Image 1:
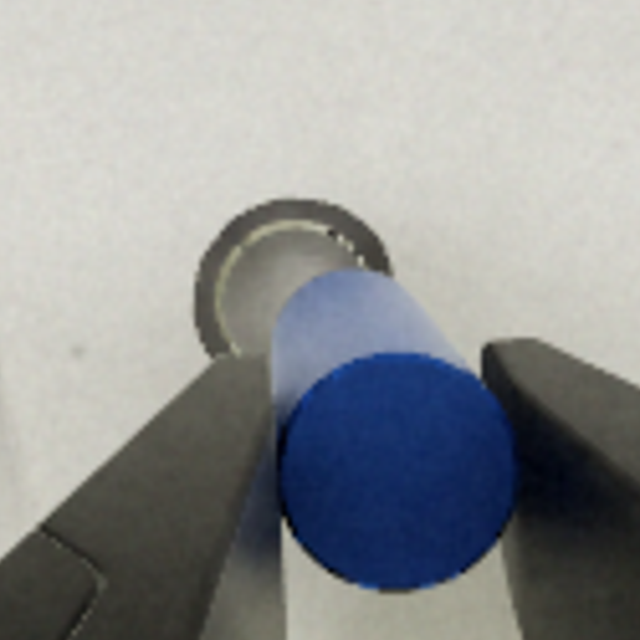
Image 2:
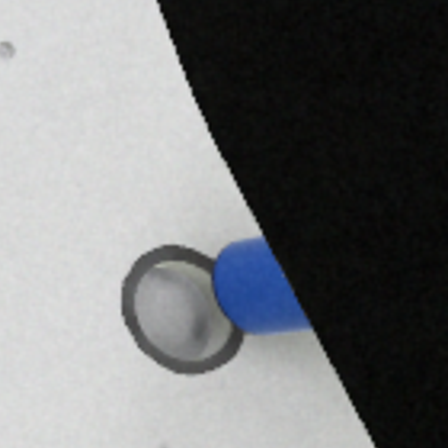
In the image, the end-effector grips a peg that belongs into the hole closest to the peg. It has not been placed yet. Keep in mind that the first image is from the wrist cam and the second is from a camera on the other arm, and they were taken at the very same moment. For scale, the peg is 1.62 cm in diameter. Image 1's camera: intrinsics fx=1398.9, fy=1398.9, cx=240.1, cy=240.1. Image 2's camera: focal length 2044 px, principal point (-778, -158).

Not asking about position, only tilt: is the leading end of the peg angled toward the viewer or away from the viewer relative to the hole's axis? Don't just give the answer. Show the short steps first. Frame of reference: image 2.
If it were straight, the peg would be seen about 28° from end-on
It's seen about 39° from end-on
Its back end leans 39 - 28 = 11° away from the viewer, so its leading end points toward the viewer
=> Toward
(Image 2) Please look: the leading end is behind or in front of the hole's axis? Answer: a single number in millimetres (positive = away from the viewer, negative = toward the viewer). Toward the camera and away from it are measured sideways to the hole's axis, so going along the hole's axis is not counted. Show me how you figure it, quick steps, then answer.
Leading end at (251, 287), hole at (184, 310)
Gap along the axis ≈ 9.1 mm
Pushed straight in, it lands at (226, 294)
Its miss has a component of 45.3 px away from the viewer
Scale that way ≈ 5.45 px/mm
Offset = 45.3 / 5.45 = 8.3 mm
=> 8.3
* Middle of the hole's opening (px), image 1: (293, 299)
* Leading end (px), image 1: (351, 347)
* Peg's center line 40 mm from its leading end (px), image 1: (385, 442)
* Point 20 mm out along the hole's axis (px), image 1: (282, 287)
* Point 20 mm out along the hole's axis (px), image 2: (239, 294)
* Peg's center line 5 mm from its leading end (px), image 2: (271, 284)
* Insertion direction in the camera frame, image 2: [-0.01, 0.34, 0.94]
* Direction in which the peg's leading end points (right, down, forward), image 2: [-0.21, 0.30, 0.93]
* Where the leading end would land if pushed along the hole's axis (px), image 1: (352, 349)
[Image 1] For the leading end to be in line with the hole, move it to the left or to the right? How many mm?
Left, 6.3 mm
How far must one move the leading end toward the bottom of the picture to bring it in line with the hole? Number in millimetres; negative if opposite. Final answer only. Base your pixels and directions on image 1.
-5.4
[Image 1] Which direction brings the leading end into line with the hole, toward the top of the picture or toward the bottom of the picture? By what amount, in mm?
Up, 5.4 mm
